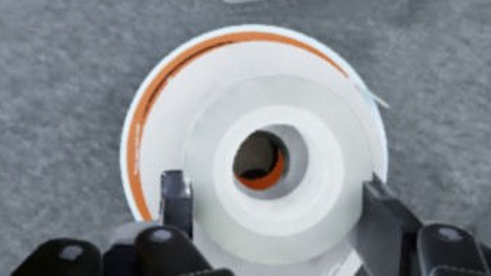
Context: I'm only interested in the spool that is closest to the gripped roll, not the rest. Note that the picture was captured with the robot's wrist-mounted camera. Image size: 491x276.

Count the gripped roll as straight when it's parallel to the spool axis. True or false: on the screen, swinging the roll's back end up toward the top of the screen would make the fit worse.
False

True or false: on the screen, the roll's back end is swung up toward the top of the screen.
False

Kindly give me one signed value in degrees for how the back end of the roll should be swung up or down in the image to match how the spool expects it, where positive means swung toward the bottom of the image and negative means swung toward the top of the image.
-12°

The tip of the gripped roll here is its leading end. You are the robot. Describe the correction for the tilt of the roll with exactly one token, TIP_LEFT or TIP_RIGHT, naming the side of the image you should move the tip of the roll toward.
TIP_RIGHT
